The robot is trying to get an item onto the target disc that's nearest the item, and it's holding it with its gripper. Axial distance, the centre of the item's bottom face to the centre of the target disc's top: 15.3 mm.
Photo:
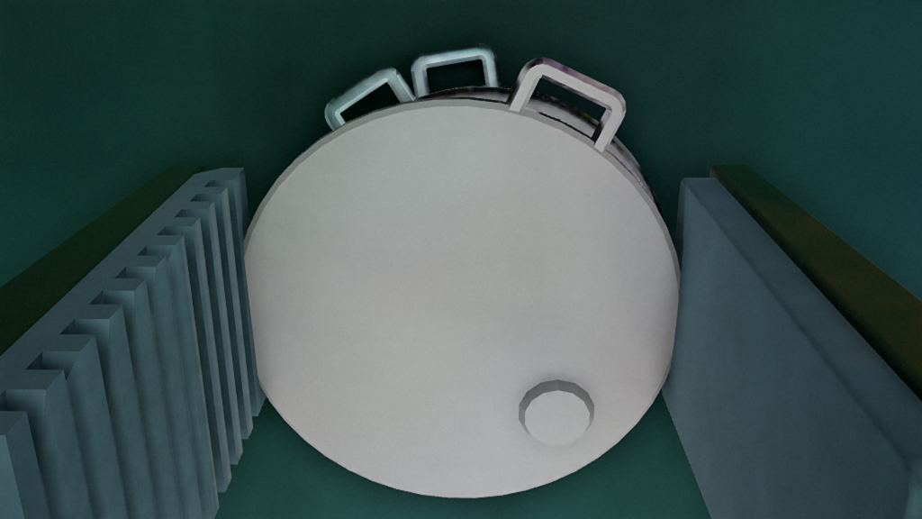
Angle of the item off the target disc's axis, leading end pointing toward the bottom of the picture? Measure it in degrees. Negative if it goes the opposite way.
-11
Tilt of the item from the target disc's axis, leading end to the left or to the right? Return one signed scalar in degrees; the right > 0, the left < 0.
1
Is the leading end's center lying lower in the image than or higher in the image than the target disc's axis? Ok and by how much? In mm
Higher, 0.2 mm
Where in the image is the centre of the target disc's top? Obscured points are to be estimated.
(471, 259)
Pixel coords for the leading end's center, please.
(467, 293)
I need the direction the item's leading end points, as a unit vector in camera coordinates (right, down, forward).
[0.04, -0.41, 0.91]
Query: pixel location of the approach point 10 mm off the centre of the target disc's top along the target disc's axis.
(470, 281)
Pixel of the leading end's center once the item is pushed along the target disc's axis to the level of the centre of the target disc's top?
(469, 258)
